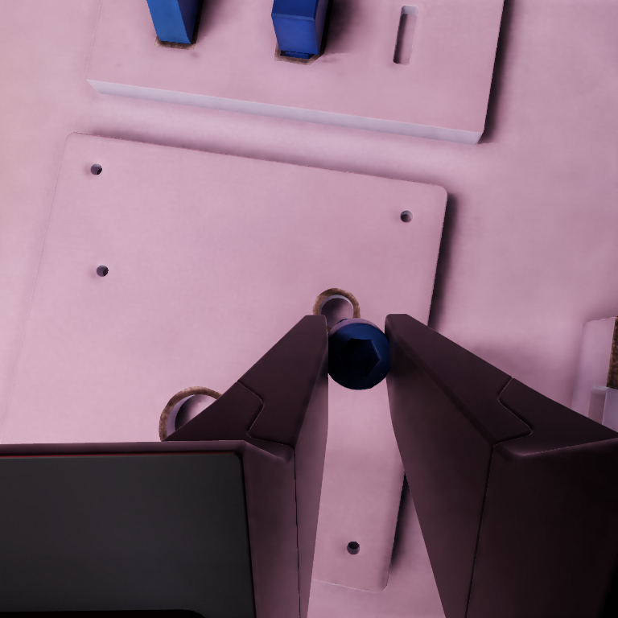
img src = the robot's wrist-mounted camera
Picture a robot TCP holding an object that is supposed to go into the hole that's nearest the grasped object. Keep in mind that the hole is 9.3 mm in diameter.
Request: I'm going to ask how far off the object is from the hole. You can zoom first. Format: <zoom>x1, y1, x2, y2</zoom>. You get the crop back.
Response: <zoom>270, 240, 440, 410</zoom>
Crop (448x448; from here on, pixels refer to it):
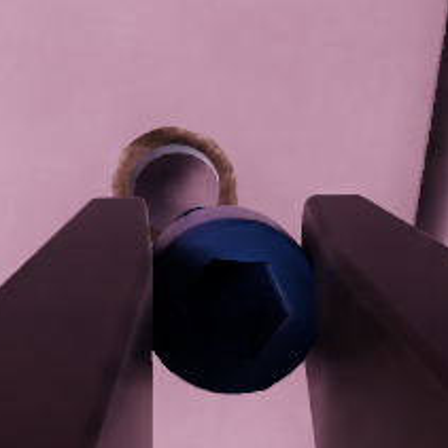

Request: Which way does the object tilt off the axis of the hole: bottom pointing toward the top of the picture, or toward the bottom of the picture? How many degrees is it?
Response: 11° up

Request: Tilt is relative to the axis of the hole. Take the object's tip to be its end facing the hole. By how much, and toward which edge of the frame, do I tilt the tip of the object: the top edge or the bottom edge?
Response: 11° toward the bottom edge

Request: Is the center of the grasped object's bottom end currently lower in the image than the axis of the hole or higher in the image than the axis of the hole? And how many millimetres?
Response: 7.7 mm lower

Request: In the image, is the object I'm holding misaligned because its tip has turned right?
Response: No

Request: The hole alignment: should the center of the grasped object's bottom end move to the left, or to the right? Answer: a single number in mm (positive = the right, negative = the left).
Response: -3.7
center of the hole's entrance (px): (174, 187)
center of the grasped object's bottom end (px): (206, 251)
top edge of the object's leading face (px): (207, 205)
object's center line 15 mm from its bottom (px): (219, 278)
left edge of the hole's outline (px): (129, 188)
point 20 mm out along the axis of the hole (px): (166, 168)
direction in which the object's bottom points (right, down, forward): [0.01, -0.09, 1.00]

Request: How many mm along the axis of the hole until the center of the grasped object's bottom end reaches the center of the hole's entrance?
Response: Can't tell exactly when looking along the axis: roughly 12 to 29 mm. A look from the side would settle it.
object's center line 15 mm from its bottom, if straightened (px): (203, 242)
